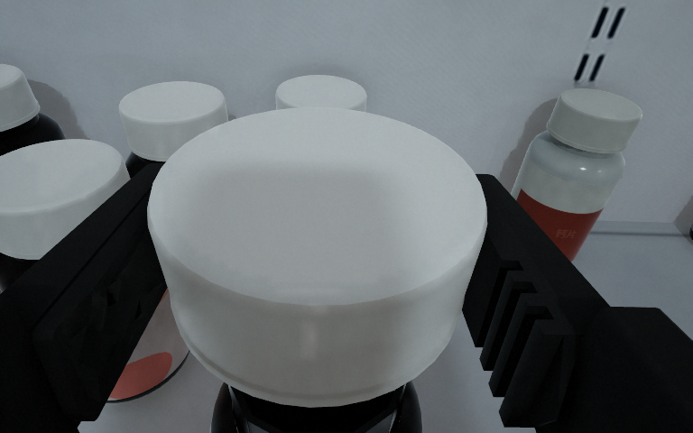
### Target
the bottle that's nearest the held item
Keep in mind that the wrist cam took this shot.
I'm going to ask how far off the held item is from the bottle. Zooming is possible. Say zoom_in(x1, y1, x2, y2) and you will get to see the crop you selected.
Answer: zoom_in(160, 3, 590, 433)
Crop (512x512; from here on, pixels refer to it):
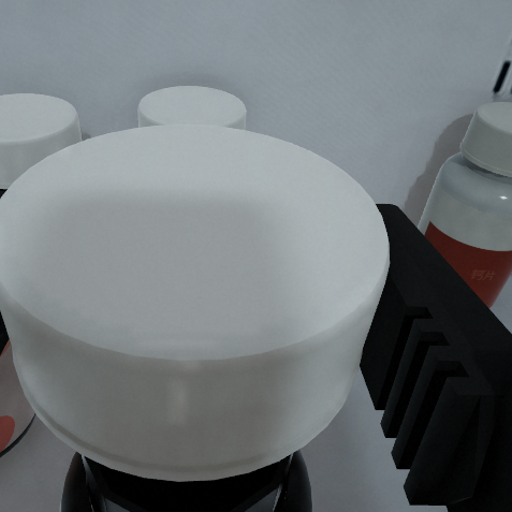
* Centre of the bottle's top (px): (189, 414)
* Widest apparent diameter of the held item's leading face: 343 px
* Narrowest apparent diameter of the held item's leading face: 260 px
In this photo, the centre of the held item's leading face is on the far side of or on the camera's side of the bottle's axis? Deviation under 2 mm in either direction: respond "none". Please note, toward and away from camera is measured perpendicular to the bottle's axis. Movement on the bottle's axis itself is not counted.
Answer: Camera's side
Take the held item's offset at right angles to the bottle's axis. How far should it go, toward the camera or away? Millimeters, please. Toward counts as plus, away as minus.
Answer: -4.7 mm
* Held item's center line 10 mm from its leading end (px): (192, 263)
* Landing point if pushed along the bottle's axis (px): (189, 436)
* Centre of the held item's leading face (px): (191, 315)
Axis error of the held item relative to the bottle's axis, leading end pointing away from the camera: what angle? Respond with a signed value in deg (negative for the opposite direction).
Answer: 0.4
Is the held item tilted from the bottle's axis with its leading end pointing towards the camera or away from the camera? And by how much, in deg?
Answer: 0.4° away
